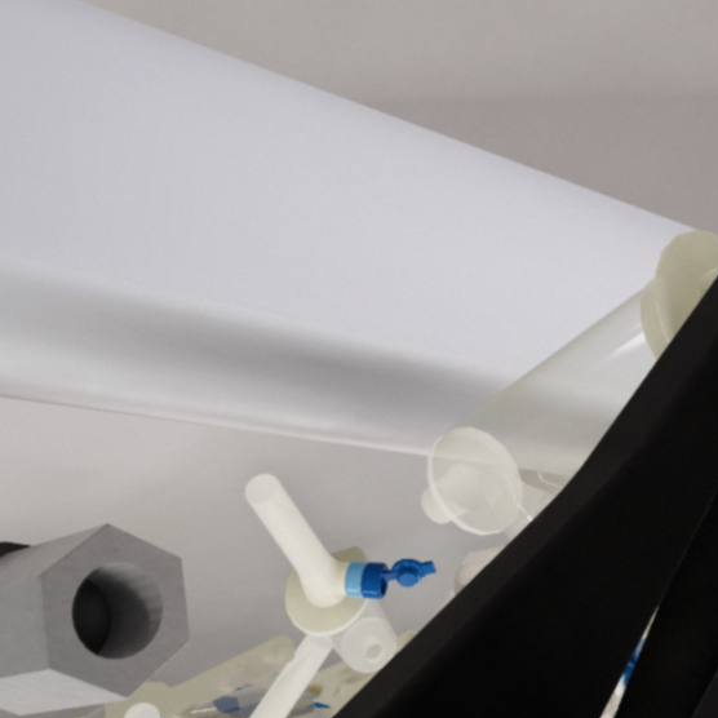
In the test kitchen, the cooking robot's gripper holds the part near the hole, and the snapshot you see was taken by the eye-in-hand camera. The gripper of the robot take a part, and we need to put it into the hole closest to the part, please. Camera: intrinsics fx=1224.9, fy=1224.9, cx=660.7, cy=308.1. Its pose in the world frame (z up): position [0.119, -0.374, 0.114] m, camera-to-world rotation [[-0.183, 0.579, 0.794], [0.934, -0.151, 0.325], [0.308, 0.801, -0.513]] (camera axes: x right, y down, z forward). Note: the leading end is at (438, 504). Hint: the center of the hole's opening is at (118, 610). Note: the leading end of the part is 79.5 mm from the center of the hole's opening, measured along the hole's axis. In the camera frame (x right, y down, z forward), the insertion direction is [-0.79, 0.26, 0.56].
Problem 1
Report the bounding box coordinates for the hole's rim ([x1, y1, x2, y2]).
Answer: [71, 562, 162, 659]
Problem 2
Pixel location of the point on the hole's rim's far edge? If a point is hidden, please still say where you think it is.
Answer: (161, 599)
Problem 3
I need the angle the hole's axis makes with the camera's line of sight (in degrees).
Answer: 30
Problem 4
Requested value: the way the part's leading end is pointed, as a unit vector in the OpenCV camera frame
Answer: [-0.69, 0.47, 0.56]
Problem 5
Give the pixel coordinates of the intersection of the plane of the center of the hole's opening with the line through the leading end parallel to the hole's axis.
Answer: (88, 590)
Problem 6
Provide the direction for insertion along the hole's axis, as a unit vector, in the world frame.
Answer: [0.74, -0.59, -0.32]
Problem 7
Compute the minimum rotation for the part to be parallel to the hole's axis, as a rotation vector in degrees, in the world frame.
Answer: [6, 10, -6]
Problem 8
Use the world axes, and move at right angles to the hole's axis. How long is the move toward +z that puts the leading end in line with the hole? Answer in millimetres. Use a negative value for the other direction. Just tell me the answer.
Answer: 3
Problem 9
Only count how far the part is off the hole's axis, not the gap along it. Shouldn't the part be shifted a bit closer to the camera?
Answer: No
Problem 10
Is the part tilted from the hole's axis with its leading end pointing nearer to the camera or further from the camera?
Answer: further
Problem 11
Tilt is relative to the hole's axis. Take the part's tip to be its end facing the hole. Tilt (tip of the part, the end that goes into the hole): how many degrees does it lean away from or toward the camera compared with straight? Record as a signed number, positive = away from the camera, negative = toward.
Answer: 3°
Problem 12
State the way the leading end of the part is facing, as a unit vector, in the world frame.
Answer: [0.84, -0.53, -0.13]
